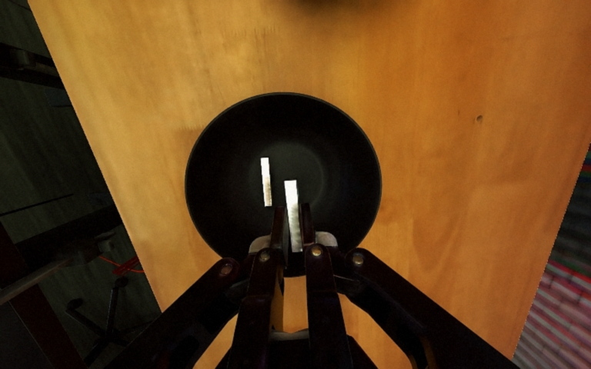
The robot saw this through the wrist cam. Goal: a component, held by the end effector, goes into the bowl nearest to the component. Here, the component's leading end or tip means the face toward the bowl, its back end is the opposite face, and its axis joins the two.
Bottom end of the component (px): (294, 212)
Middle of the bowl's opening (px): (286, 199)
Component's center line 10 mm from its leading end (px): (294, 216)
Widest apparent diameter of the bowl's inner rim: 193 px
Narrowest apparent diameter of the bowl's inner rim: 181 px
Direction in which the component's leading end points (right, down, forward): [0.02, -0.16, 0.99]
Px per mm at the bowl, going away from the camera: 1.1
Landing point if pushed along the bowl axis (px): (294, 206)
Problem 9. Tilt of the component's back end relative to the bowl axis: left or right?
Left
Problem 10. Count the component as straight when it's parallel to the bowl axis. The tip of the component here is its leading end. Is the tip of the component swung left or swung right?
It's swung right.
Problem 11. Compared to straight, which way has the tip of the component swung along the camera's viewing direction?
Away from the camera
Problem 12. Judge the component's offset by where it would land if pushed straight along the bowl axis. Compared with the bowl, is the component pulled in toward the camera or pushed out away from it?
Pushed out
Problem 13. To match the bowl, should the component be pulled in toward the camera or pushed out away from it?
Pulled in
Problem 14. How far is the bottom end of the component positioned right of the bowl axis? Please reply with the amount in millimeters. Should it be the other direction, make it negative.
6.7
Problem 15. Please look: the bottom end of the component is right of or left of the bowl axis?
Right
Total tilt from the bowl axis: 8 deg
